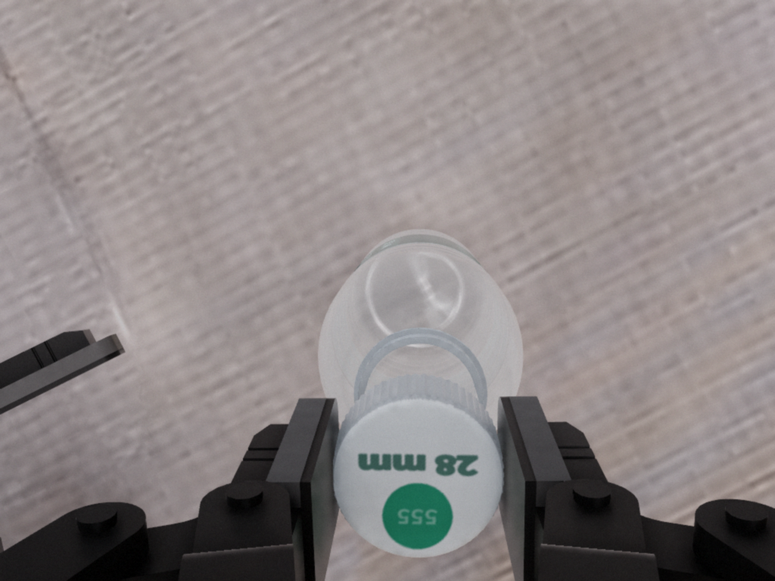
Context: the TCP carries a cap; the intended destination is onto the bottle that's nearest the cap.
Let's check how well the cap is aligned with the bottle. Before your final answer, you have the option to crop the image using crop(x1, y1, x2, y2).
crop(300, 260, 600, 560)
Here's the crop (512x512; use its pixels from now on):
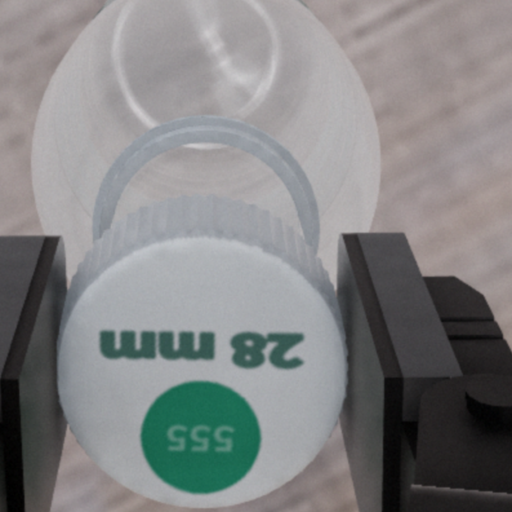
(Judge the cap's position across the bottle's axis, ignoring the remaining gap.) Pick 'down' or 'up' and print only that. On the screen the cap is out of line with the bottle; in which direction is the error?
down
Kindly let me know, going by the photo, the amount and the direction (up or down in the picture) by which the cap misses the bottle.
Down, 1.7 mm
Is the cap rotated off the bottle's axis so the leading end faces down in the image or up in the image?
up
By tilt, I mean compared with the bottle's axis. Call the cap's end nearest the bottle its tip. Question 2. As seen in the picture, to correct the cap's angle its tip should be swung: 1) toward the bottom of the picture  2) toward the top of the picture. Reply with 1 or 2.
1
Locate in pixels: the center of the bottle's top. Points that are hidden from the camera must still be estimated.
(205, 258)
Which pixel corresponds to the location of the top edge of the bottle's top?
(206, 157)
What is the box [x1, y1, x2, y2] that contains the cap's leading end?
[62, 192, 339, 457]
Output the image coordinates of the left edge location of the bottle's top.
(104, 257)
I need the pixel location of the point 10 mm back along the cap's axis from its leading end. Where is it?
(201, 361)
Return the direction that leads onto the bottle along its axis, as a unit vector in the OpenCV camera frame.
[0.03, -0.09, 1.00]
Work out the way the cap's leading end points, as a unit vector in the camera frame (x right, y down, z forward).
[0.03, -0.16, 0.99]
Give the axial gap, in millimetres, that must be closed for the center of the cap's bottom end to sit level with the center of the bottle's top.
Can't tell exactly from nearly end-on: probably 22 to 42 mm. A look from the side would settle it.
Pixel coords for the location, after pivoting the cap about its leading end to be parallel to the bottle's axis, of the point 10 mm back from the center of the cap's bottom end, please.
(201, 353)
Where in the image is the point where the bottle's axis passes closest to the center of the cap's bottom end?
(207, 313)
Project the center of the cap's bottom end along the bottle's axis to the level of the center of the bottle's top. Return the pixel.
(200, 270)
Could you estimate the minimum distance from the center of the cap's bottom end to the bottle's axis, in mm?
1.8 mm
